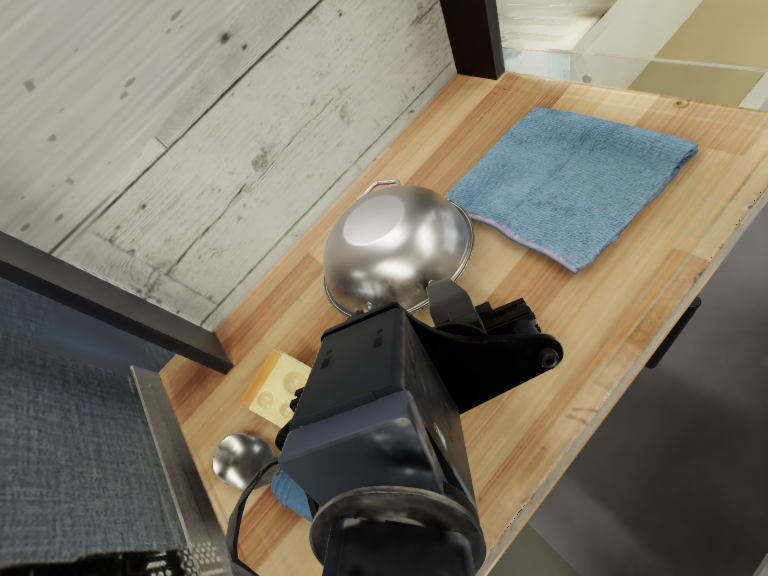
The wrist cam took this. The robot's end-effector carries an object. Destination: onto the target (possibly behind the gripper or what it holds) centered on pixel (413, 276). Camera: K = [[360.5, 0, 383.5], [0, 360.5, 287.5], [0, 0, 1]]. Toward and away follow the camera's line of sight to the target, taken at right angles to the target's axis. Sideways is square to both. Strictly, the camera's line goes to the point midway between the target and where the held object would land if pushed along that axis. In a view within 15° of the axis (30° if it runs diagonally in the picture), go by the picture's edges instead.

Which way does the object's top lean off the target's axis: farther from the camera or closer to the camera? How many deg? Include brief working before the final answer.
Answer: If it were straight, the object would be seen about 41° from end-on
It's seen about 49° from end-on
Its top leans 49 - 41 = 8° farther from the camera, so its leading end points closer to the camera
=> Farther, 8 degrees
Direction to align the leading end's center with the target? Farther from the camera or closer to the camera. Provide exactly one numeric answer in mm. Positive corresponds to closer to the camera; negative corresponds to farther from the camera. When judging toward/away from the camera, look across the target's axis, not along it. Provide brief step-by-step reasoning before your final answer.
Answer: Leading end at (397, 251), target at (413, 276)
Gap along the axis ≈ 34.1 mm
Pushed straight on, it lands at (415, 278)
Its miss has a component of 2.7 px closer to the camera
Scale that way ≈ 1.2 px/mm
Offset = 2.7 / 1.2 = 2.3 mm
=> -2.3
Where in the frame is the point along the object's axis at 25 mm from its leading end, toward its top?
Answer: (379, 222)
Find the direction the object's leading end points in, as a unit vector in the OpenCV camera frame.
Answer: [0.42, 0.57, 0.70]
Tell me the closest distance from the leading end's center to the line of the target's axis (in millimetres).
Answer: 2.3 mm
